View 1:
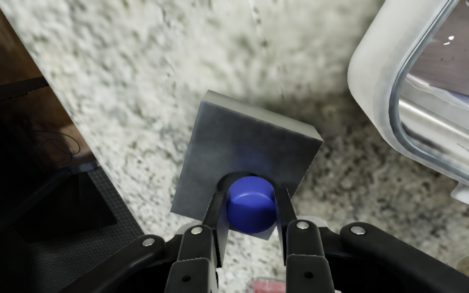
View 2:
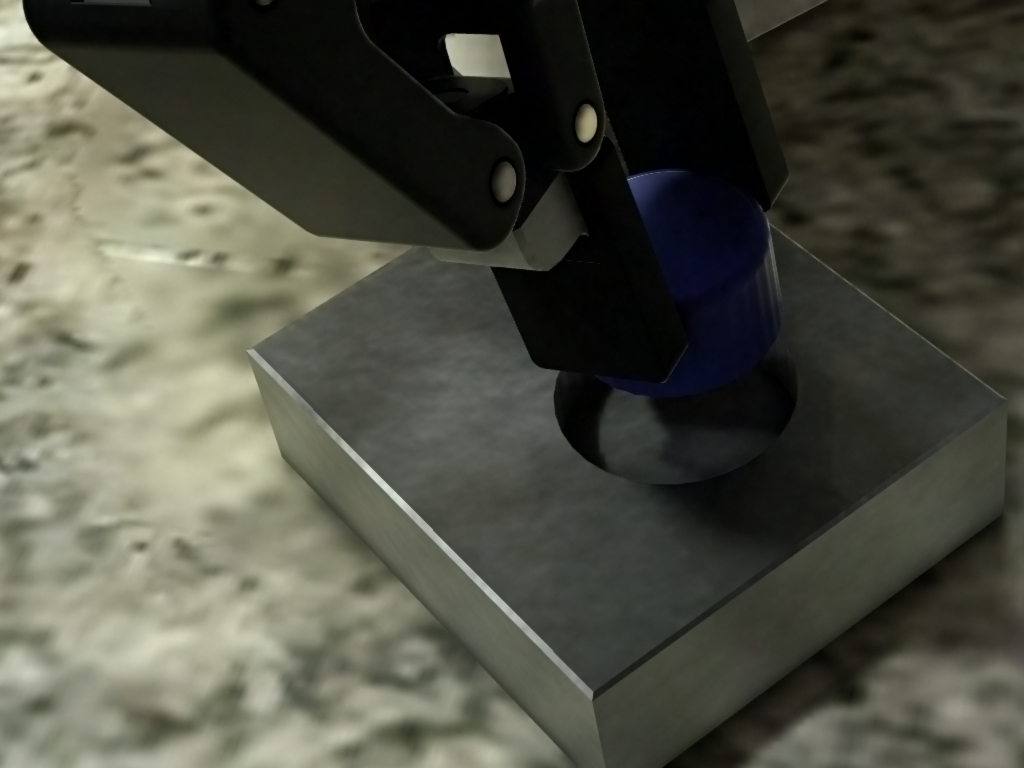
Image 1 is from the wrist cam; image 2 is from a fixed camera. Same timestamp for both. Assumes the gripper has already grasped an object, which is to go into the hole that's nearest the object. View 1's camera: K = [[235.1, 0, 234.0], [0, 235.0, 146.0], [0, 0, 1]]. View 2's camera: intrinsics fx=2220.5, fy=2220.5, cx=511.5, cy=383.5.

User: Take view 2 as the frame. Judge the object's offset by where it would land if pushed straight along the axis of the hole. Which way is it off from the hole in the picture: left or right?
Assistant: Right

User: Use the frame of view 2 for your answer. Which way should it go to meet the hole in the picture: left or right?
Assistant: Left

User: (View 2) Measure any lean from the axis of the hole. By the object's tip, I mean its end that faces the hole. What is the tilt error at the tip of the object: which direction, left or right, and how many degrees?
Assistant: Right, 2°

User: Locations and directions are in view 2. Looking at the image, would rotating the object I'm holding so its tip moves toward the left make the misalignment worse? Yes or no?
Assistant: No

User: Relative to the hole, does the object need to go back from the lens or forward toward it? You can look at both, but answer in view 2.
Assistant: Forward toward the lens, 7.1 mm.

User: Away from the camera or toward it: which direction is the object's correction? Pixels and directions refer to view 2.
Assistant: Toward the camera.

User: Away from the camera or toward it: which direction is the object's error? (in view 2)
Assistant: Away from the camera.
